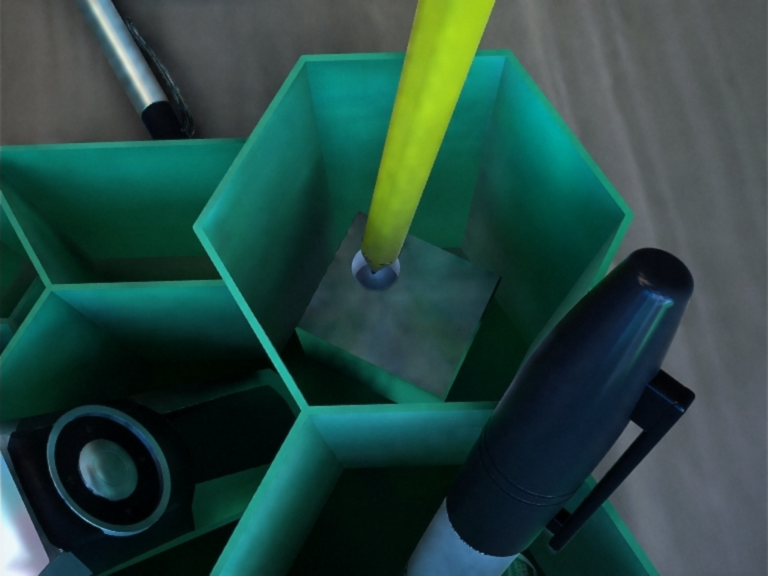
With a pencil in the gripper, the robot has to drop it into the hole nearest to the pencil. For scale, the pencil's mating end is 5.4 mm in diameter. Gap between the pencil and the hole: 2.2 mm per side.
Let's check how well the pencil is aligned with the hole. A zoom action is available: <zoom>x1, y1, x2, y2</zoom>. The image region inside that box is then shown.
<zoom>300, 220, 410, 330</zoom>
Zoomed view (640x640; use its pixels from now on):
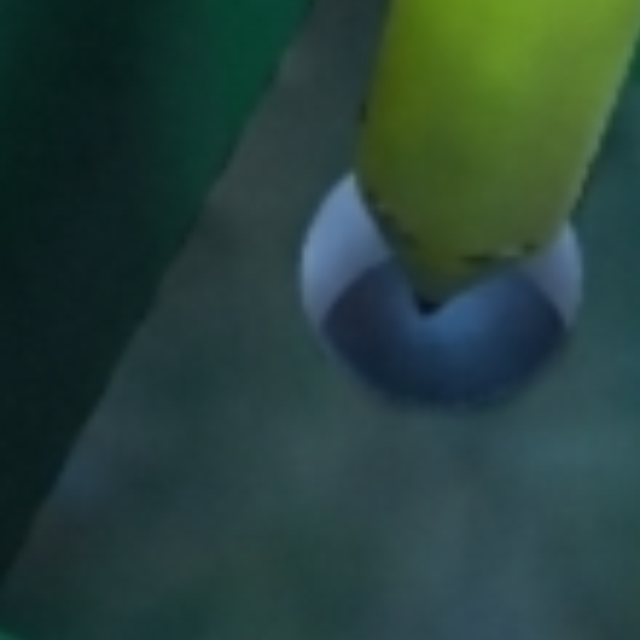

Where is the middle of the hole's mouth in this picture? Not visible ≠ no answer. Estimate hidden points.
(441, 274)

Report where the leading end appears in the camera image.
(426, 307)

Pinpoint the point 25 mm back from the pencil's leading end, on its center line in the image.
(500, 65)

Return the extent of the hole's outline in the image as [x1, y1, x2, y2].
[301, 142, 580, 408]

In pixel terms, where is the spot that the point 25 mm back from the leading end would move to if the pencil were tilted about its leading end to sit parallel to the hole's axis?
(418, 51)

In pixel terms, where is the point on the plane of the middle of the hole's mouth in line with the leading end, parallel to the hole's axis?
(426, 318)

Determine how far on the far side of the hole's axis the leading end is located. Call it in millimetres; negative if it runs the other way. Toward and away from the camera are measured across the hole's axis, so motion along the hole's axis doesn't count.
-1.6

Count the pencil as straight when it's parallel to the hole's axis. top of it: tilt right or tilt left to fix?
left

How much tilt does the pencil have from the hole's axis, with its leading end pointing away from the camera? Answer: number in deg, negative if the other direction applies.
1

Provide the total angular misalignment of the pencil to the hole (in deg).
6°
